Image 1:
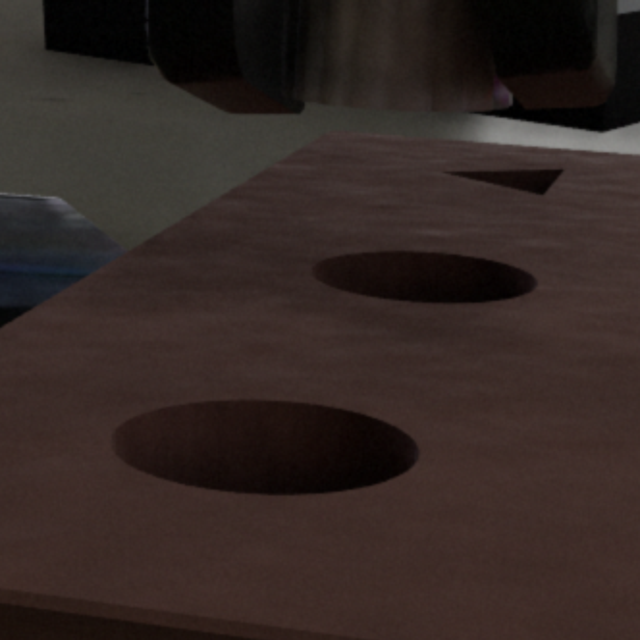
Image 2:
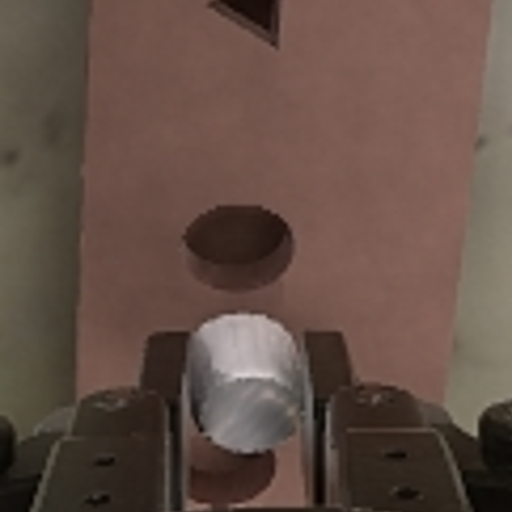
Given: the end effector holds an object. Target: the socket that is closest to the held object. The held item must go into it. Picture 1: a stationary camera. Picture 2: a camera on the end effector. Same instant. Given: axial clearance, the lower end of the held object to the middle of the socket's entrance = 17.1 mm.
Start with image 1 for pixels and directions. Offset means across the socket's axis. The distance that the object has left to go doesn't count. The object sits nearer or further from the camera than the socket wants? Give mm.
Nearer, 10.3 mm.
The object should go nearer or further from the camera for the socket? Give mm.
Further, 10.3 mm.
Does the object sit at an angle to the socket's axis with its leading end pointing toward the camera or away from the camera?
Toward
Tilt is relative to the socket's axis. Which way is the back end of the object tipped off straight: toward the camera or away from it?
The back end is tipped away from the camera.
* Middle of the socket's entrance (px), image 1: (423, 276)
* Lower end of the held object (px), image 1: (394, 98)
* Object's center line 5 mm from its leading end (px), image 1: (396, 32)
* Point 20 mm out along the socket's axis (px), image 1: (432, 44)
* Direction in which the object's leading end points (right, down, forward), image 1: [-0.04, 0.93, 0.37]
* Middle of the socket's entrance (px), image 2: (238, 248)
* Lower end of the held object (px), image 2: (240, 357)
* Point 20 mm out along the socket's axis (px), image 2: (249, 308)
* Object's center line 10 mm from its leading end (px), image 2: (245, 391)
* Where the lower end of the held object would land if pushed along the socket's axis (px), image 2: (232, 302)
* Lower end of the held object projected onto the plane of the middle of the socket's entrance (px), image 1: (388, 306)
